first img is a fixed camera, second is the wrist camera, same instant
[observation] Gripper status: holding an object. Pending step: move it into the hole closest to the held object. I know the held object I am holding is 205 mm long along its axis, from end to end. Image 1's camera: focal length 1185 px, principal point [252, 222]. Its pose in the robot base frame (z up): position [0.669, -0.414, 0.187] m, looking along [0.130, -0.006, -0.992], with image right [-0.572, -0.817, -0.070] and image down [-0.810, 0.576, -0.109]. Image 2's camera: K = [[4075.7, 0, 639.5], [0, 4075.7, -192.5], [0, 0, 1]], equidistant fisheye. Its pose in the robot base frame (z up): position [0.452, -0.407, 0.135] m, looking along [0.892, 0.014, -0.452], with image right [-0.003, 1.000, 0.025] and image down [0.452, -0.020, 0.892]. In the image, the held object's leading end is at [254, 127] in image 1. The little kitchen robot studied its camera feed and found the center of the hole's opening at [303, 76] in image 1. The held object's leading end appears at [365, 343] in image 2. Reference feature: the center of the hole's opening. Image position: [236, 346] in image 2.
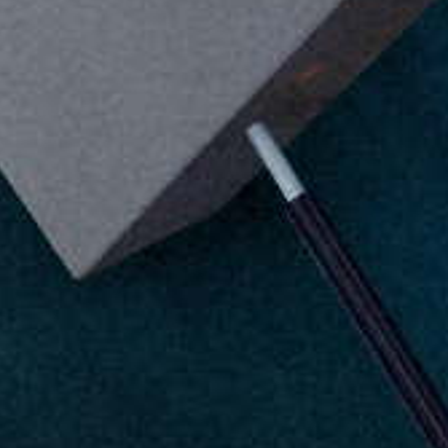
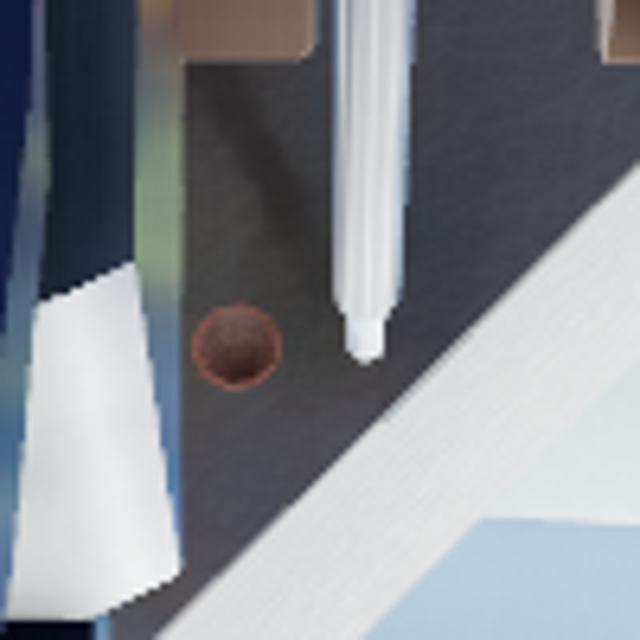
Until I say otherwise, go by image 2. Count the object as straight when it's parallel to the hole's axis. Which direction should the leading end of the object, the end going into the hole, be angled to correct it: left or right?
right
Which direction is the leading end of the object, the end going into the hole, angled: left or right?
left
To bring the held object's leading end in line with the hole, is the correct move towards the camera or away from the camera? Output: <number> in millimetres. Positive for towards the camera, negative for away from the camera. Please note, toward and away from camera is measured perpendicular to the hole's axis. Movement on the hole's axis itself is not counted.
-2.3
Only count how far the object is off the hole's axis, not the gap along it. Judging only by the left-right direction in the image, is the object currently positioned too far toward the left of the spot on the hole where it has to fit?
No
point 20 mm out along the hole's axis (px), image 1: [401, 211]
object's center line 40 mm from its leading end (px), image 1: [434, 419]
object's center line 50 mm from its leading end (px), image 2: [372, 24]
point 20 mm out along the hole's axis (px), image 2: [207, 235]
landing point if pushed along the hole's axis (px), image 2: [366, 352]
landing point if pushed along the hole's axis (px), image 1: [246, 115]
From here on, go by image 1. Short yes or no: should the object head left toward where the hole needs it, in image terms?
No
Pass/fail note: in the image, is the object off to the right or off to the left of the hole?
Off to the left
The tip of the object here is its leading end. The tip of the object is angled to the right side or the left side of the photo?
It is angled to the right side.
